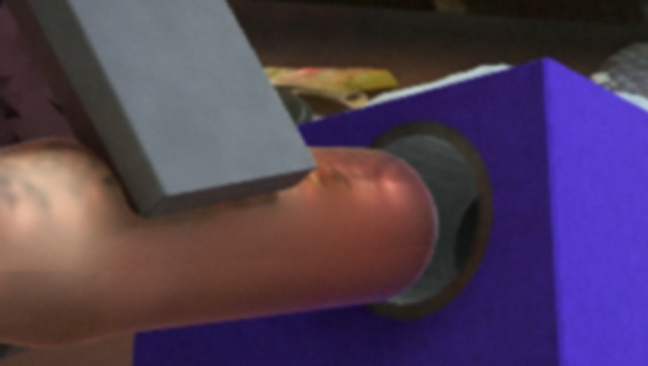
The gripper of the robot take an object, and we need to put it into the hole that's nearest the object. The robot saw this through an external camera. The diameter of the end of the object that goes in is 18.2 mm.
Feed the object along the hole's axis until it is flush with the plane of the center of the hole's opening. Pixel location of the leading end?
(407, 224)

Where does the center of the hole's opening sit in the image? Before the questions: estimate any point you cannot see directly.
(408, 217)

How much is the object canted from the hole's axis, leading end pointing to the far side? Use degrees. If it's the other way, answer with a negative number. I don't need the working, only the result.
+5.9

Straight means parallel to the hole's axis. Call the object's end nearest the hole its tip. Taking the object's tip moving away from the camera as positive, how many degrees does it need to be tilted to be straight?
-5.9°

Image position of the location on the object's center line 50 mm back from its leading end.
(60, 248)

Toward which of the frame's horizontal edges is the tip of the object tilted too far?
Toward the top edge

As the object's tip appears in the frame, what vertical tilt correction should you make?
Tip tilted down

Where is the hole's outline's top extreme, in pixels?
(430, 135)

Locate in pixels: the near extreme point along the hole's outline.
(476, 236)

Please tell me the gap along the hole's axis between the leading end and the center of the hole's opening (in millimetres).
2 mm

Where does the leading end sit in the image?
(398, 222)

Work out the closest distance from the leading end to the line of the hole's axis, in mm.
1 mm
